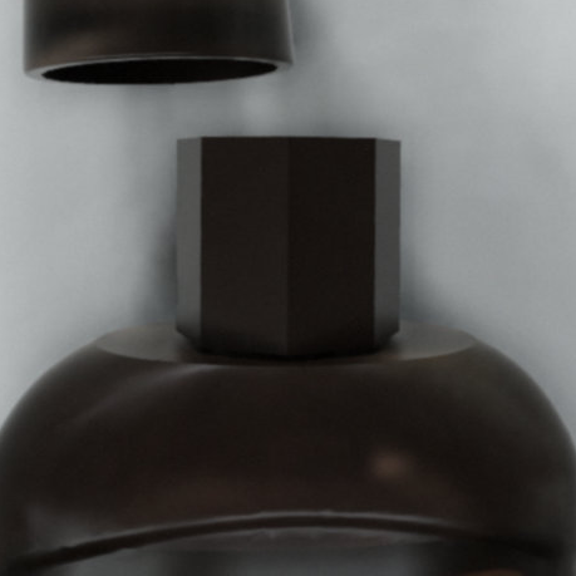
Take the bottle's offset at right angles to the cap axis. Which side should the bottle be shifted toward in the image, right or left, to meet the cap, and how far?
Left, 14 mm
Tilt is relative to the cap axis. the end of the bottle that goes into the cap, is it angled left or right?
right
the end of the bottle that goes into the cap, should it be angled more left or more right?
left
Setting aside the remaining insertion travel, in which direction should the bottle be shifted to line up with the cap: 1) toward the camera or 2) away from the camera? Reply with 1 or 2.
2
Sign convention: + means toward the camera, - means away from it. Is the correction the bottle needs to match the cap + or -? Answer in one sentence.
The correction is -.
